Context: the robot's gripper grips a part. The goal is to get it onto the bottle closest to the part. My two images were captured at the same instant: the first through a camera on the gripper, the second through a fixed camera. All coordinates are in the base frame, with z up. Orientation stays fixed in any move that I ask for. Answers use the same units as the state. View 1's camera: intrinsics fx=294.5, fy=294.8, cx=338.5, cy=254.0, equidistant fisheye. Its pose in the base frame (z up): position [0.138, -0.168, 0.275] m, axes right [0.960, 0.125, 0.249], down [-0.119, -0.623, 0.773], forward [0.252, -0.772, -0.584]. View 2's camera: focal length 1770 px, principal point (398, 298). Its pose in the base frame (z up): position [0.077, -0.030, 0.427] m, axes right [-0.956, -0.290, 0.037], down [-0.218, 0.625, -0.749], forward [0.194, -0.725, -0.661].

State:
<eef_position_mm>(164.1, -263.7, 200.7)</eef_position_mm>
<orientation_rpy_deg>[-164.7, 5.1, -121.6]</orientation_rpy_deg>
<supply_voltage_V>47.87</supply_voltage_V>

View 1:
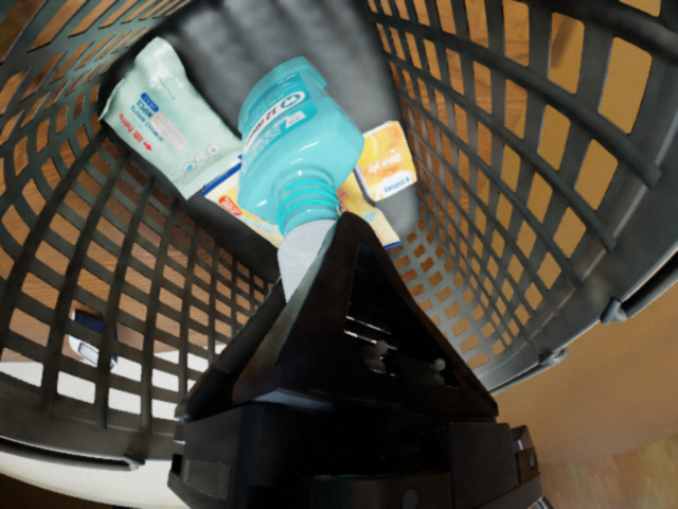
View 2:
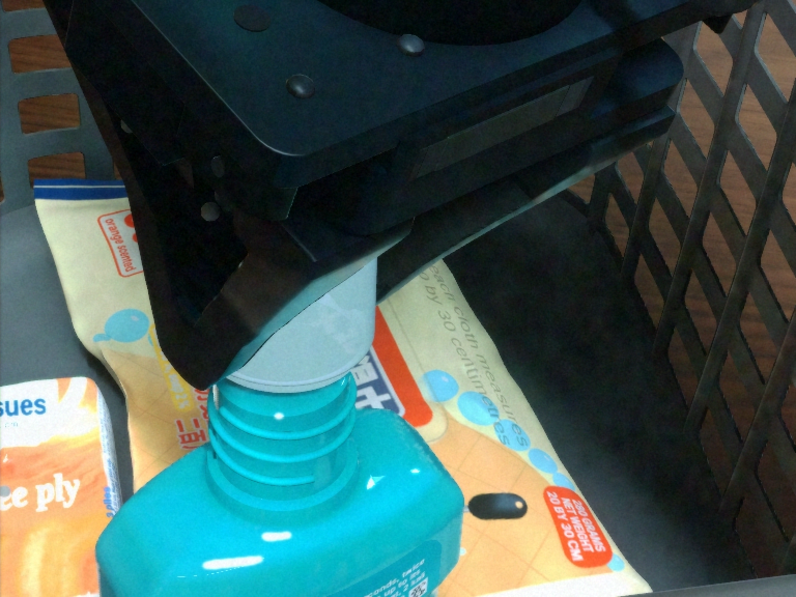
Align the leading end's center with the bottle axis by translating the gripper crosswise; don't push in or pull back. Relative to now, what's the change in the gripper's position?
(-0.6, 2.5, 0.0)
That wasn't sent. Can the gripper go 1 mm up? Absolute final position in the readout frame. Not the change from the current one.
(164.1, -263.7, 201.7)
